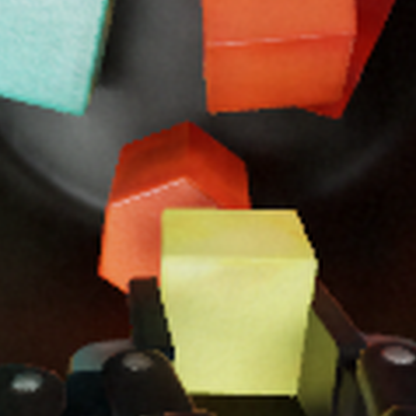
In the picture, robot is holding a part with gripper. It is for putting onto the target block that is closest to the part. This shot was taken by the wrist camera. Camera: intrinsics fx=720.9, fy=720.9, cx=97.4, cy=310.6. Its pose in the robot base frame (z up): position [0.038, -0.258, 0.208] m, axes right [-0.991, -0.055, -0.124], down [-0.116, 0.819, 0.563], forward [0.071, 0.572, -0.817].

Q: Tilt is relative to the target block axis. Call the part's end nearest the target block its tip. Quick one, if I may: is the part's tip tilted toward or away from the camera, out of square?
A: Away
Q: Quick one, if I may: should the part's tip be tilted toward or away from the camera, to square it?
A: Toward
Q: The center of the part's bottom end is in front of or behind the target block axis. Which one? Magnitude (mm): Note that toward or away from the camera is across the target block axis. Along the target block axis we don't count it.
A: in front, 1.8 mm
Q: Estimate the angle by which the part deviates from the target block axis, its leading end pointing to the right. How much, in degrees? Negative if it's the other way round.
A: -3
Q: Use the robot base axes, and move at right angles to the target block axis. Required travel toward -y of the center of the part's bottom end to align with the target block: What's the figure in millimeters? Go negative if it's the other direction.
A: -3.2
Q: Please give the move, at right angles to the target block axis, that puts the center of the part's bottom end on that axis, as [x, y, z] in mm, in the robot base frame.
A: [12.5, 3.2, 0.0]
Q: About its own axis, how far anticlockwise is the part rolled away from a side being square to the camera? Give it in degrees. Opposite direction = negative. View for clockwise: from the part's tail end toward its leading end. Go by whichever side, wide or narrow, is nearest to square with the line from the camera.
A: -12
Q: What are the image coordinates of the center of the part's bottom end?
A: (224, 271)
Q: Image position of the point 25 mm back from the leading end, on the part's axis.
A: (232, 324)
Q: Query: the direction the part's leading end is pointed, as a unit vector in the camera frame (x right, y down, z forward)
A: [0.08, -0.49, 0.87]
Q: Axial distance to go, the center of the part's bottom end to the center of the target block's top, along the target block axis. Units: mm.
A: 12.9 mm
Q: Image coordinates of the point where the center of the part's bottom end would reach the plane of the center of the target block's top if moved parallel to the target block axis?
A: (223, 245)
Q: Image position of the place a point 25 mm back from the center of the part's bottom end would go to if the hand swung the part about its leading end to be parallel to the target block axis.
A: (226, 333)
